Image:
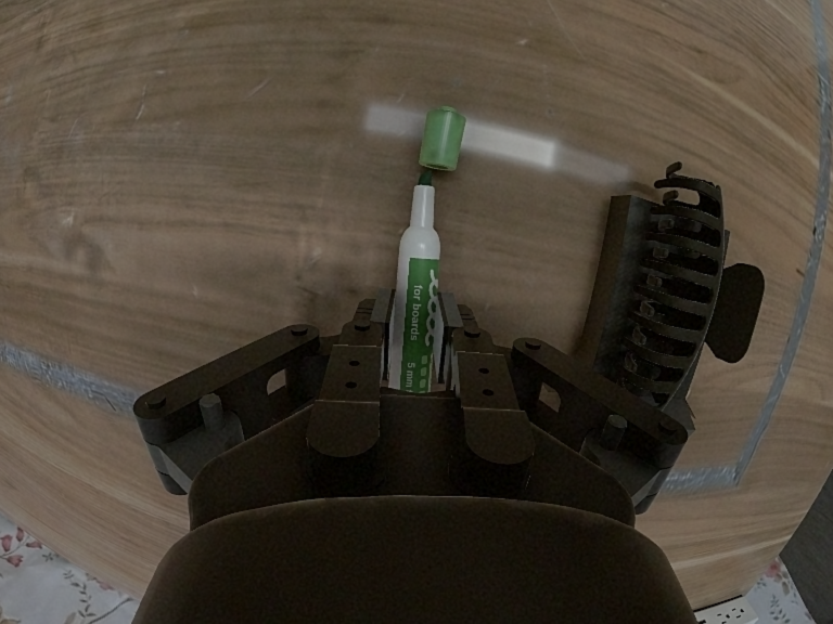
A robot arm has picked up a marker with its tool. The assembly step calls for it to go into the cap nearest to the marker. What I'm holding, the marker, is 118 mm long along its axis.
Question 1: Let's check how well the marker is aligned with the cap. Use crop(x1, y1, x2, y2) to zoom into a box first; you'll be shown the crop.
crop(350, 110, 490, 250)
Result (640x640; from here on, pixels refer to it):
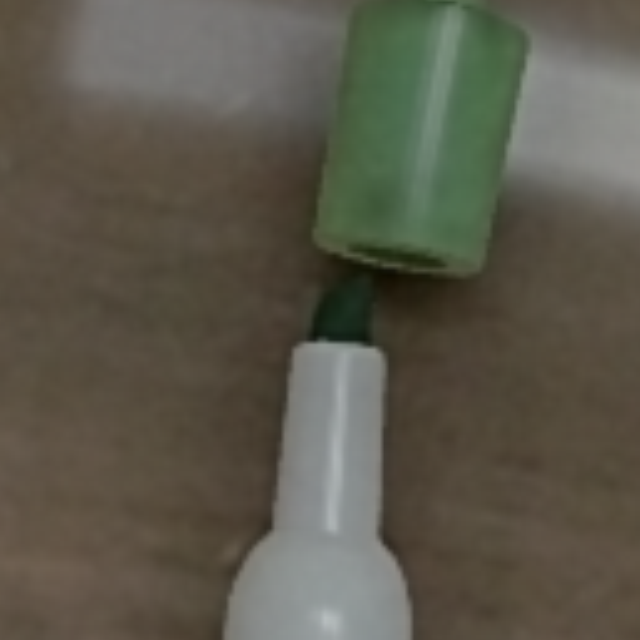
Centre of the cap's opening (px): x=397, y=256
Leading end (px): x=354, y=275
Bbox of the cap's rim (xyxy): [346, 244, 447, 268]
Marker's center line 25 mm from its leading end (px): x=333, y=558
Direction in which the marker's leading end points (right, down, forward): [0.07, -0.98, -0.17]
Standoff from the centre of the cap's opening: 3.7 mm
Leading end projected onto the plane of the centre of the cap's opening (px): x=362, y=234
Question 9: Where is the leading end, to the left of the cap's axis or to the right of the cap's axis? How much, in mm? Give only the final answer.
Left, 3.4 mm
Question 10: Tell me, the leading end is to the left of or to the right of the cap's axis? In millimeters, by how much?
Left, 3.4 mm
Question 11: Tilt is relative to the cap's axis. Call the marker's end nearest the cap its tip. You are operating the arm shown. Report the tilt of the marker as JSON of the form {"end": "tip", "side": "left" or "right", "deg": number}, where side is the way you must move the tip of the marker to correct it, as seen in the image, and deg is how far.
{"end": "tip", "side": "right", "deg": 6}
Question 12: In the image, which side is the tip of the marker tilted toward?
Left
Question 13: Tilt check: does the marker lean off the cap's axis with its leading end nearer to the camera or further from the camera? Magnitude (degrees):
Further, 4 degrees
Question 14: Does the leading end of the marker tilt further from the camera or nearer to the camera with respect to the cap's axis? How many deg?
Further, 4 degrees
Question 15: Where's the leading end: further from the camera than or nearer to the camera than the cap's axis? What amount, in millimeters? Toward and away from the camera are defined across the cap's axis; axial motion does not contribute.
Unclear from this view: probably between 18.0 mm nearer and 4.0 mm nearer. I'd look again from closer, or from another side.
